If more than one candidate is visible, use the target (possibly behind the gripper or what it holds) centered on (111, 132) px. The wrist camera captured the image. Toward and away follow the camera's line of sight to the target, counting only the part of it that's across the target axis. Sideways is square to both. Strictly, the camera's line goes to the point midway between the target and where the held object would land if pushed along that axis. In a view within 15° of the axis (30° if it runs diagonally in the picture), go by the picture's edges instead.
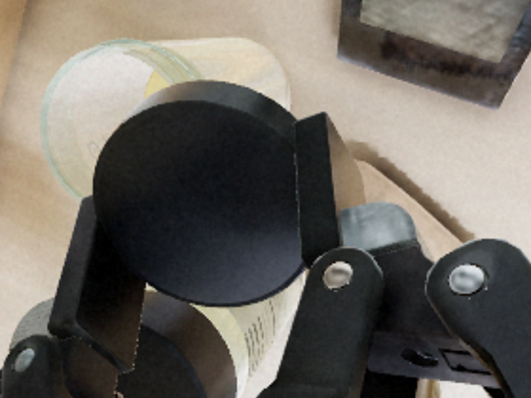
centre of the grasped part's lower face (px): [215, 185]
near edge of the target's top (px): [185, 99]
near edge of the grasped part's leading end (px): [317, 146]
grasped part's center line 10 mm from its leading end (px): [204, 207]
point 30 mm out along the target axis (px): [45, 152]
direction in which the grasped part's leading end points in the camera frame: [0.25, -0.41, 0.88]
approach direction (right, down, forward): [0.37, -0.15, 0.92]

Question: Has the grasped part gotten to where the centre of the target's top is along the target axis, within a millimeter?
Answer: no
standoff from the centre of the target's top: 14 mm
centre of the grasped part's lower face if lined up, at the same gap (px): [83, 141]
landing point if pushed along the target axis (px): [234, 173]

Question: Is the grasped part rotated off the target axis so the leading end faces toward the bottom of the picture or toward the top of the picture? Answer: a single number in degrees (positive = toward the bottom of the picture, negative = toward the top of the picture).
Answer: -16

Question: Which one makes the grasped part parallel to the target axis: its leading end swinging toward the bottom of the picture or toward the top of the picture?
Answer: down

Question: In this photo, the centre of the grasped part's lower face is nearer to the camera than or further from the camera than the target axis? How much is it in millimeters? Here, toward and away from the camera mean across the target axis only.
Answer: 28 mm nearer
